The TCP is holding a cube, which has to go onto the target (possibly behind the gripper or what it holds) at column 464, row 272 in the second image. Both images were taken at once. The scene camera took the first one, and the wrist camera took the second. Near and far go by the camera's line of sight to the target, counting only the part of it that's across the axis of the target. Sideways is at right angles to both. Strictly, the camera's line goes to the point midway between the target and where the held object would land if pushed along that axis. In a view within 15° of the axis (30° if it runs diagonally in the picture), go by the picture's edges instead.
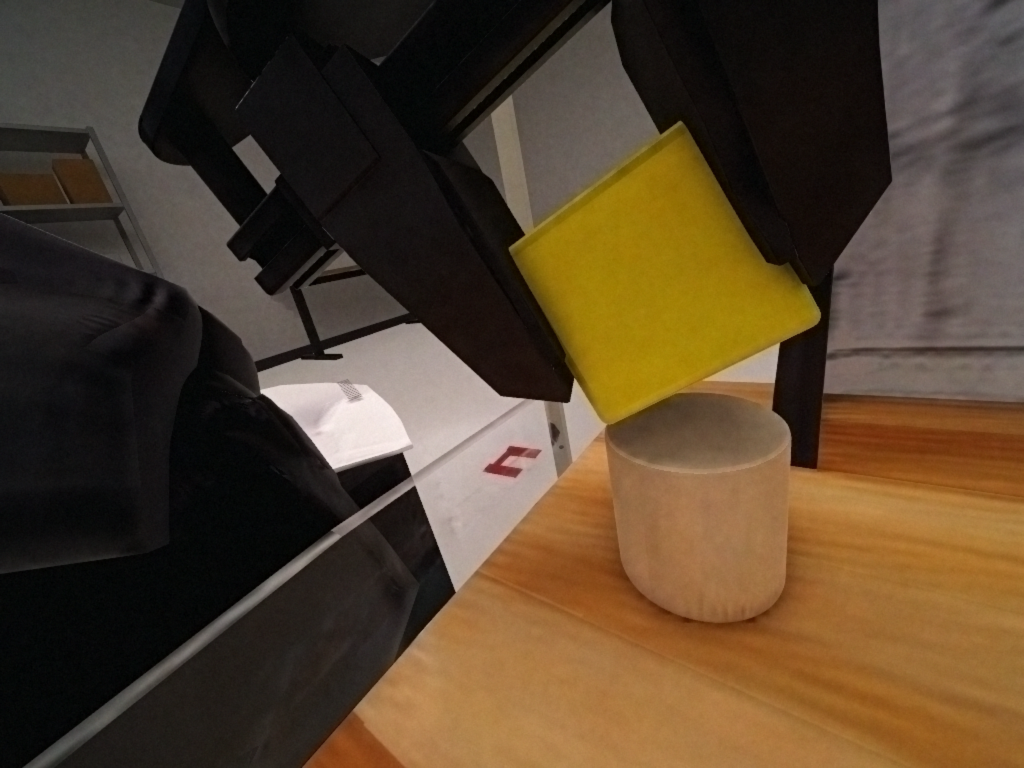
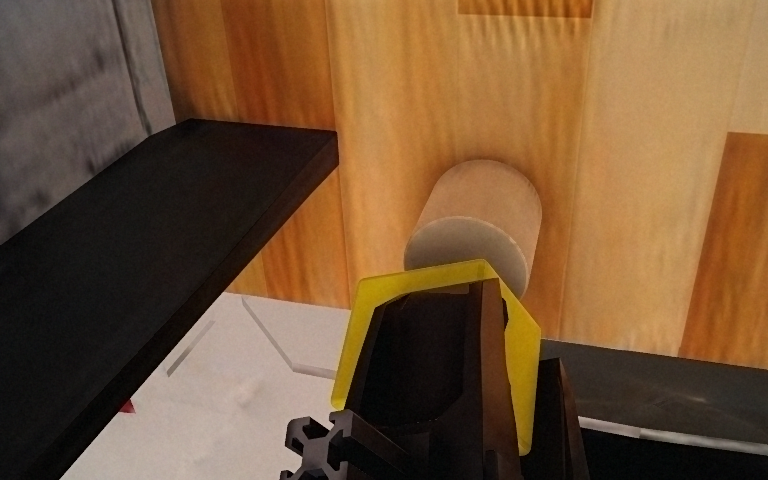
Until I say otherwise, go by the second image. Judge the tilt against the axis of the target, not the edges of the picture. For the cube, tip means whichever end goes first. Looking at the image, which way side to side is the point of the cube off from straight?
Left
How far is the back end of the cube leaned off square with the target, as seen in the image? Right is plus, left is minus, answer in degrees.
9°
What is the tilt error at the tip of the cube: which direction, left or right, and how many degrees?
Left, 9°
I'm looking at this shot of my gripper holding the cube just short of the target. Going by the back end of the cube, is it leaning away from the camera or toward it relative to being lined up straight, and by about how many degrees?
Away from the camera, 22°
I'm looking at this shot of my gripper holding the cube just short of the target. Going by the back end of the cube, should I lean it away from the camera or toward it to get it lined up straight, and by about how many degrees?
Toward the camera, 22°
